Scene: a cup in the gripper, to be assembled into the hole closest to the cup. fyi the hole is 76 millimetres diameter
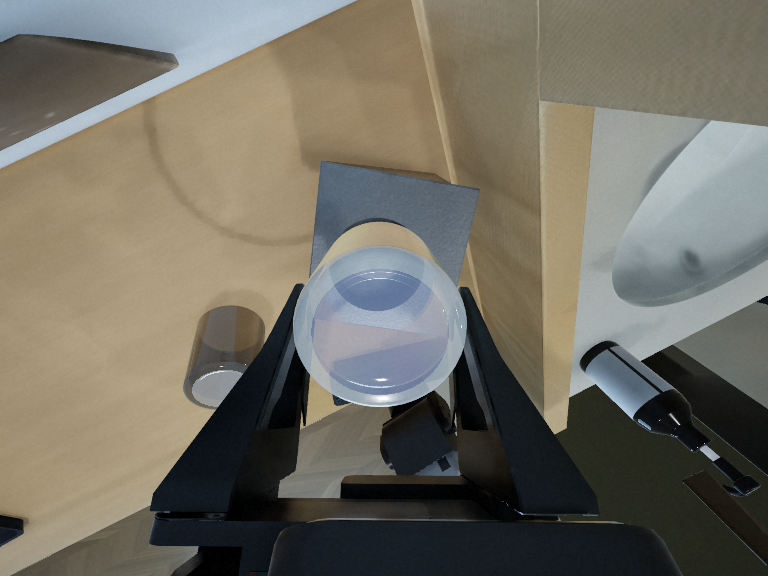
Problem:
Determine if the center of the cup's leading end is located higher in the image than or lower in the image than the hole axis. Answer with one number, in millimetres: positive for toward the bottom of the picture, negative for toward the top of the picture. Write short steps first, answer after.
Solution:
Leading end at (379, 280), hole at (376, 266)
Gap along the axis ≈ 56.9 mm
Pushed straight in, it lands at (378, 262)
Its miss has a component of 4.0 px toward the top of the picture
Scale that way ≈ 1.23 px/mm
Offset = 4.0 / 1.23 = 3.3 mm
Answer: -3.3
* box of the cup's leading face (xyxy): [321, 221, 436, 333]
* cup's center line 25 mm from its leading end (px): (379, 292)
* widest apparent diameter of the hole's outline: 95 px
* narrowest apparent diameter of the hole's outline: 93 px
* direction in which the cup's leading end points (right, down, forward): [-0.02, -0.28, 0.96]
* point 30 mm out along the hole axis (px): (377, 275)
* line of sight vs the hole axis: 12 degrees
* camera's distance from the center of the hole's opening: 24.7 cm
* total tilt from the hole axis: 1 degree
